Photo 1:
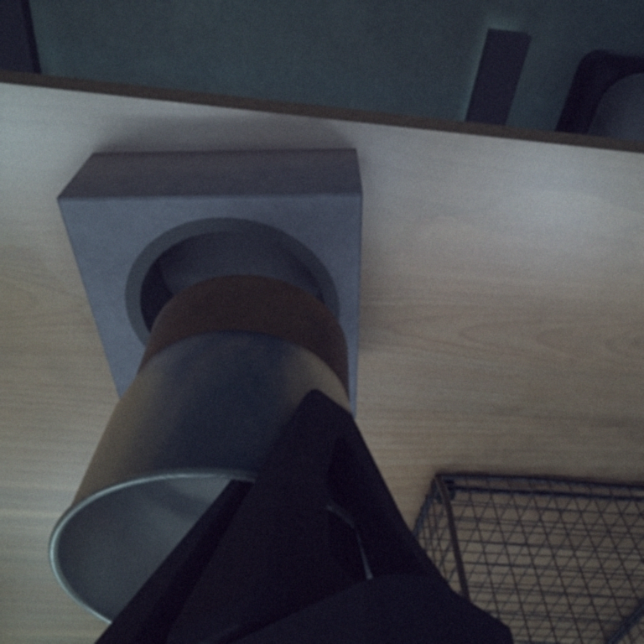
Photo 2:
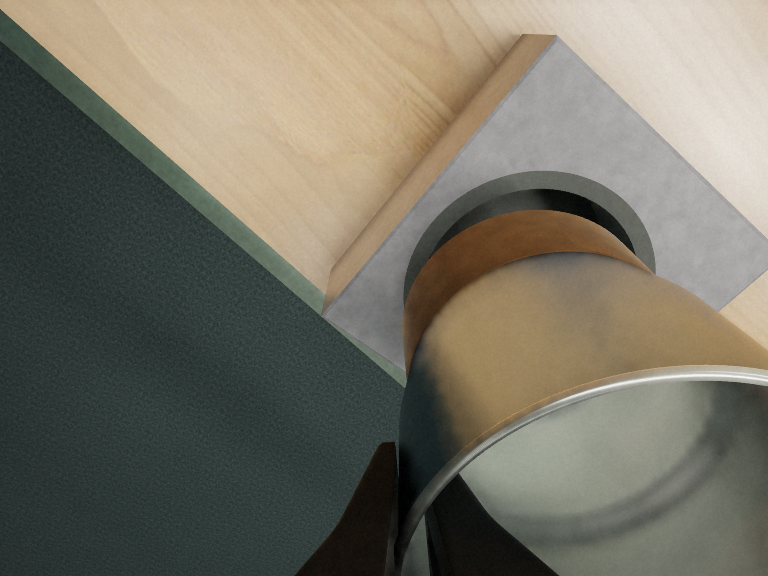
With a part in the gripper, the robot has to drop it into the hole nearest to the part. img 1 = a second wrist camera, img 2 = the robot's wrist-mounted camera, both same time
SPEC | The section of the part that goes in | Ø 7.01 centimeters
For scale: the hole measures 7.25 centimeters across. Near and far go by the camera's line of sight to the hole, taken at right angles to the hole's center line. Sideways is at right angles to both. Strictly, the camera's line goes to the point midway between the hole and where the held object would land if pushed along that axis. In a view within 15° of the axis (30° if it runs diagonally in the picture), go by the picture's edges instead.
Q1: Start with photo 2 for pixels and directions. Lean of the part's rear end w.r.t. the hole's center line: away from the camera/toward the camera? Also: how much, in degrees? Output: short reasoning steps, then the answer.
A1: If it were straight, the part would be seen about 32° from end-on
It's seen about 32° from end-on
Its rear end leans 32 - 32 = 0°
So: 0°
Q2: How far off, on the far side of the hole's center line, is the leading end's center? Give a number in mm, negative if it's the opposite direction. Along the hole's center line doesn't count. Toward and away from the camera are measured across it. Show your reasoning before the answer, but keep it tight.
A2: Photo 2: leading end at (522, 325), hole at (528, 295)
Photo 1: leading end at (250, 355), hole at (233, 313)
Let g be the gap along the axis, d the offset away from photo 2's camera, and s the offset to the right in photo 2
s ≈ -5.7 mm
In photo 2 it looks 7.0 mm out along the axis: 0.49 g + 0.87 d + 0.03 s = 7.0
In photo 1 it looks 13.7 mm out along the axis: 0.61 g - 0.11 d + 0.79 s = 13.7
Solving: g = 28.4 mm, d = -7.8 mm
So: -7.8
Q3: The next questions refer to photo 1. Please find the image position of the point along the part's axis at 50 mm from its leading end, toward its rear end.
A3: (233, 469)
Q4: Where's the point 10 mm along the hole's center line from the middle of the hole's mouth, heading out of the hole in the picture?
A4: (230, 328)
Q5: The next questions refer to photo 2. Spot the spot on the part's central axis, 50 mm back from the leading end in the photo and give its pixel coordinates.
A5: (578, 444)
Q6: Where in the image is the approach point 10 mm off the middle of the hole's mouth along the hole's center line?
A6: (535, 308)
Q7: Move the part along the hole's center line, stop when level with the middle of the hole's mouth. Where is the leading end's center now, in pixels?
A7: (503, 284)
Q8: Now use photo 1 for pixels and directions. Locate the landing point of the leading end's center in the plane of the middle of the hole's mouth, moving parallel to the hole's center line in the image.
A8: (256, 307)
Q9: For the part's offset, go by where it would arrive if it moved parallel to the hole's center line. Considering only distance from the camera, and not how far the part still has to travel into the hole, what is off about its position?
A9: It is too close to the camera
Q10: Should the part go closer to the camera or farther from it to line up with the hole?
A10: Farther
